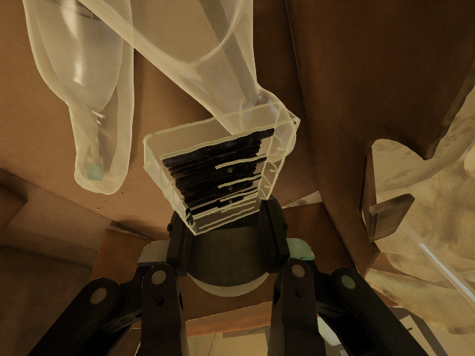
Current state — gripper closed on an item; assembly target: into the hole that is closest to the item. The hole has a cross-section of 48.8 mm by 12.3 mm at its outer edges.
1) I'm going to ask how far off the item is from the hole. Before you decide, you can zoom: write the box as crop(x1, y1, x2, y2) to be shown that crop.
crop(130, 80, 330, 280)
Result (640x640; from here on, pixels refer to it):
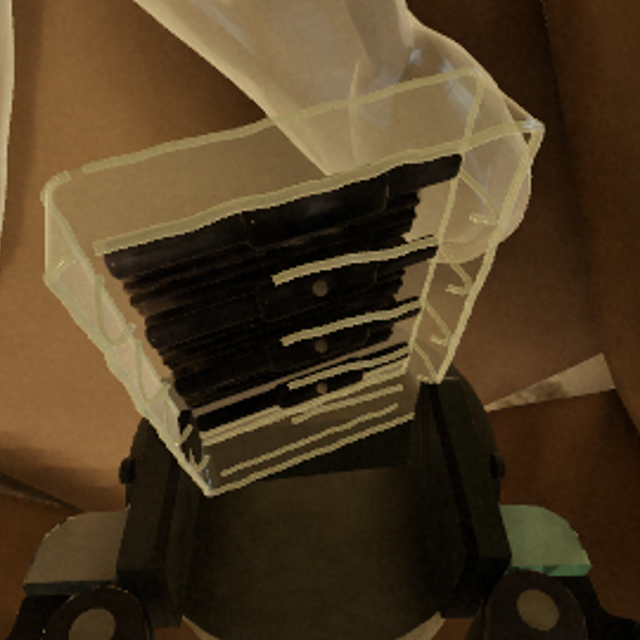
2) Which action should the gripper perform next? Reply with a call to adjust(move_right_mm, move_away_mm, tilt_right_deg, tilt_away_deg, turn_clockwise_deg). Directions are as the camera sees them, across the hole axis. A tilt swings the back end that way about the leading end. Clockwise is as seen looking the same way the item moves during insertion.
adjust(-0.2, 0.1, 0, 10, 16)
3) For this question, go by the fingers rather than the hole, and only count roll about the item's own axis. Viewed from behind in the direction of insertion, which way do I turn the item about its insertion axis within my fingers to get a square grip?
Clockwise
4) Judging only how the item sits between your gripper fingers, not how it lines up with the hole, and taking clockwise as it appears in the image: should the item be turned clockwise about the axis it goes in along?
Yes
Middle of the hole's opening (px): x=314, y=447
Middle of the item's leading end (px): x=314, y=431
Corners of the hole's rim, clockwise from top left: x=198, y=433, x=420, y=411, x=432, y=462, x=196, y=488
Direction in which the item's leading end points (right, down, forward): [-0.03, 0.51, 0.86]
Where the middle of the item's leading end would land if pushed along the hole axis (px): x=315, y=448
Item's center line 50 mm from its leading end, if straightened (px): x=301, y=251
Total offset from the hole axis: 0.3 mm
